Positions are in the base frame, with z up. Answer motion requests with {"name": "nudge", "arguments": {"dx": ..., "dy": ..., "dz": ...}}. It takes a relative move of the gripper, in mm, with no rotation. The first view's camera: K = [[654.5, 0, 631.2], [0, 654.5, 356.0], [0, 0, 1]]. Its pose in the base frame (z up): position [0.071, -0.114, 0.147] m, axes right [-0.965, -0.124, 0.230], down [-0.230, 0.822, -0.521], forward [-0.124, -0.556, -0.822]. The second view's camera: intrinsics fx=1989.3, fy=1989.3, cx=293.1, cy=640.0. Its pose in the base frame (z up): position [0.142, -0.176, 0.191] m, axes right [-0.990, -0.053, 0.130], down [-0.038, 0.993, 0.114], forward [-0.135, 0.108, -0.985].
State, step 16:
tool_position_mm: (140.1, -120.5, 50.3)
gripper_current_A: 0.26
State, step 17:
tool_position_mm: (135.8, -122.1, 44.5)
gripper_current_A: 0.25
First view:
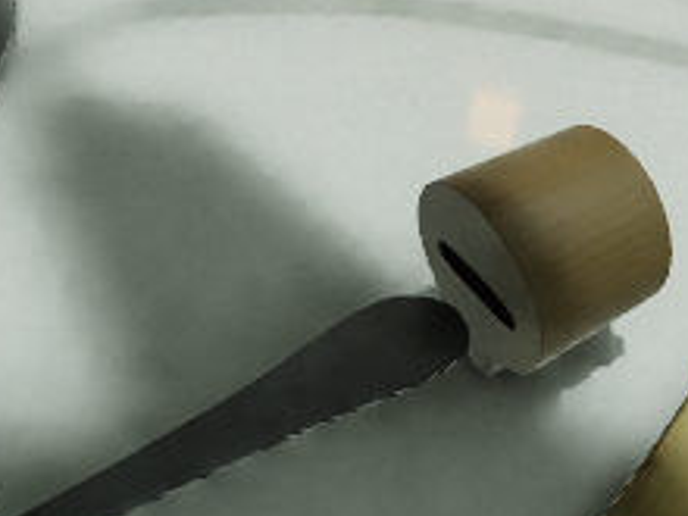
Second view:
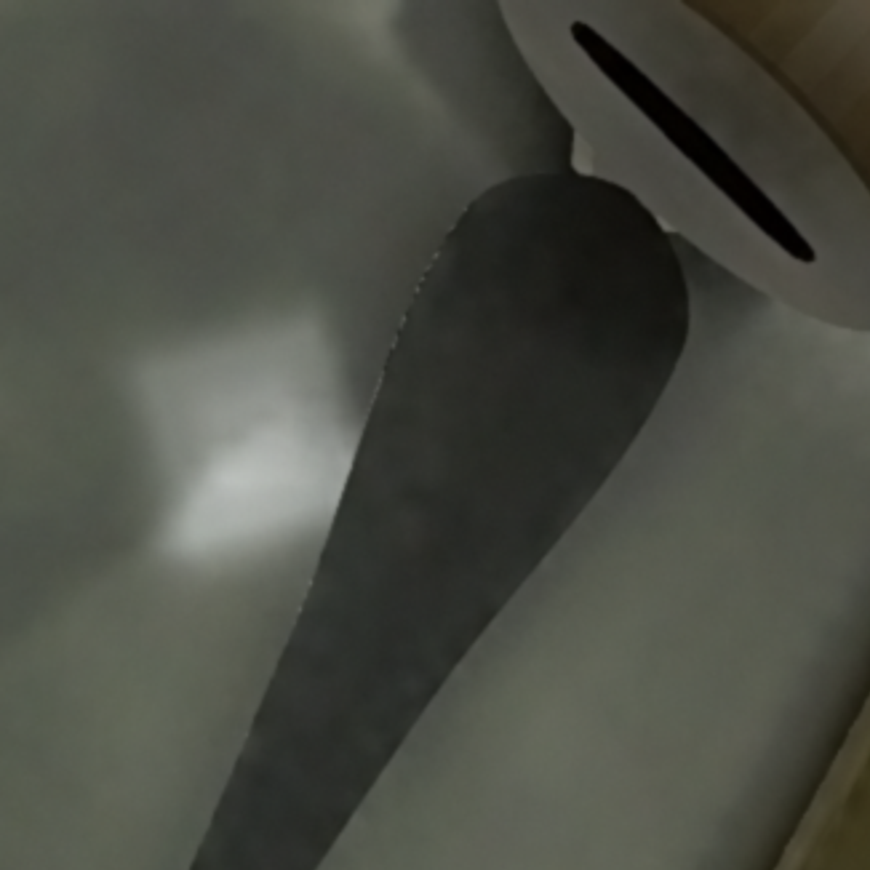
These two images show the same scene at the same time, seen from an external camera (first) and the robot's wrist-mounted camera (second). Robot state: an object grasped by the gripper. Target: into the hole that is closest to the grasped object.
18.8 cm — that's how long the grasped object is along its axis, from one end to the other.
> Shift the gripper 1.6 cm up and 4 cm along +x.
{"name": "nudge", "arguments": {"dx": 40.0, "dy": 0.0, "dz": 16.0}}
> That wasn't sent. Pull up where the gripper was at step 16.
(140.1, -120.5, 50.3)
